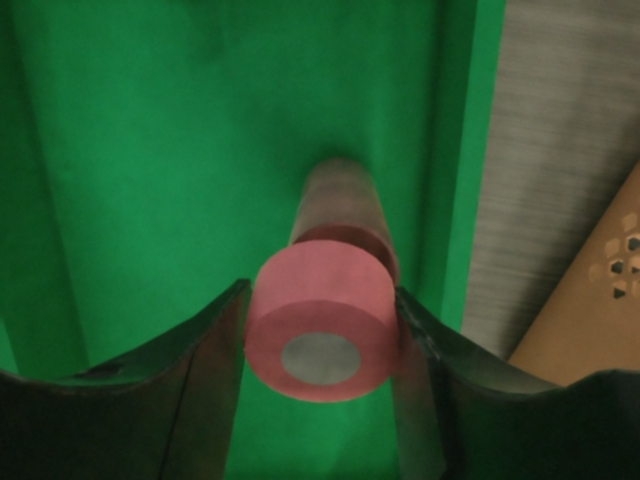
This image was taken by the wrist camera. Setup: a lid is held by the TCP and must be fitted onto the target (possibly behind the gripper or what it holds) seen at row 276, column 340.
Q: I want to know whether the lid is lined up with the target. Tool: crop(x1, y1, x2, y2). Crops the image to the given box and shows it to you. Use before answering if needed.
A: crop(210, 100, 520, 410)
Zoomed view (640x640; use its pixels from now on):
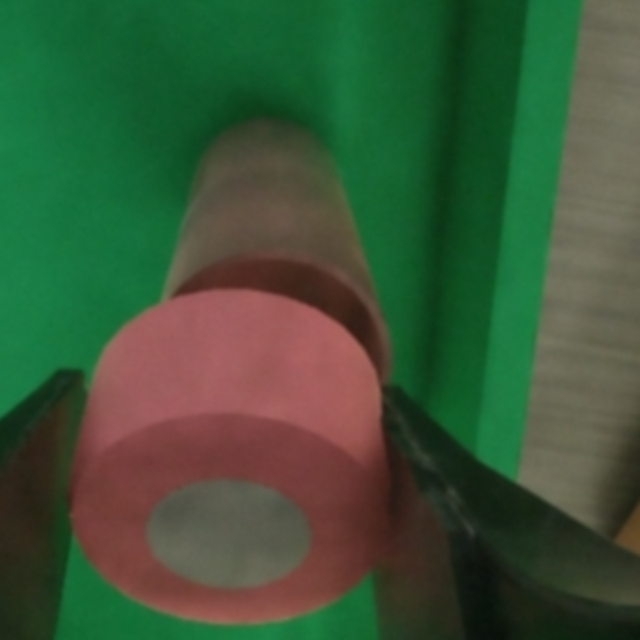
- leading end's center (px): (235, 406)
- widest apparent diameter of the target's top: 245 px
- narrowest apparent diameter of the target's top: 219 px
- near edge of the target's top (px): (272, 248)
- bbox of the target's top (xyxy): [148, 249, 392, 469]
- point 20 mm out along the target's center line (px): (270, 423)
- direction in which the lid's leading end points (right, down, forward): [0.04, -0.58, 0.81]
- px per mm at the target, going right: 5.9
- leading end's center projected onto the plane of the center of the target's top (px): (237, 360)
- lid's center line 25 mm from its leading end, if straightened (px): (230, 500)
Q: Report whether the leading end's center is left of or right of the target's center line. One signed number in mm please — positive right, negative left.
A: -5
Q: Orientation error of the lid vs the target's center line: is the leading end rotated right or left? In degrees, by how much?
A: right, 0.5°
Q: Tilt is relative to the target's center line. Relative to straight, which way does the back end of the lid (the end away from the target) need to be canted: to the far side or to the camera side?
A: Camera side
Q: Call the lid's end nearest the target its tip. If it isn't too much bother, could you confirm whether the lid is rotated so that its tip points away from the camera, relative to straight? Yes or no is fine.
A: No
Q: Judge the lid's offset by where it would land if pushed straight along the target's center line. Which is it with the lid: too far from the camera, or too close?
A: Too close to the camera, 1 mm.
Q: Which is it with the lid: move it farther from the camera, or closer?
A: Move it farther from the camera, 1 mm.
